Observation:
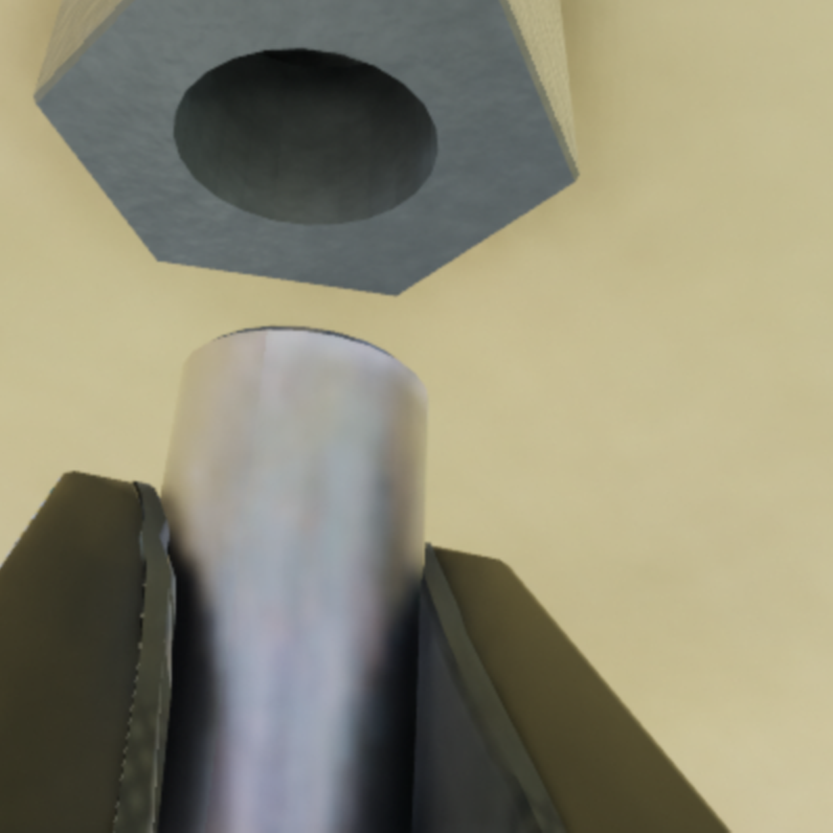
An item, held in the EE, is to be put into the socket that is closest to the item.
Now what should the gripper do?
Tilt the item's tail end 4 degrees toward the viewer, pivoting on its leading end. Then guide it straight in.
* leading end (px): [304, 380]
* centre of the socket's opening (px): [304, 143]
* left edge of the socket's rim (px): [172, 131]
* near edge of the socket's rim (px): [311, 48]
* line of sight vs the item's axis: 63 degrees
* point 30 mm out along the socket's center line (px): [256, 694]
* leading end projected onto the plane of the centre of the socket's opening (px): [322, 144]
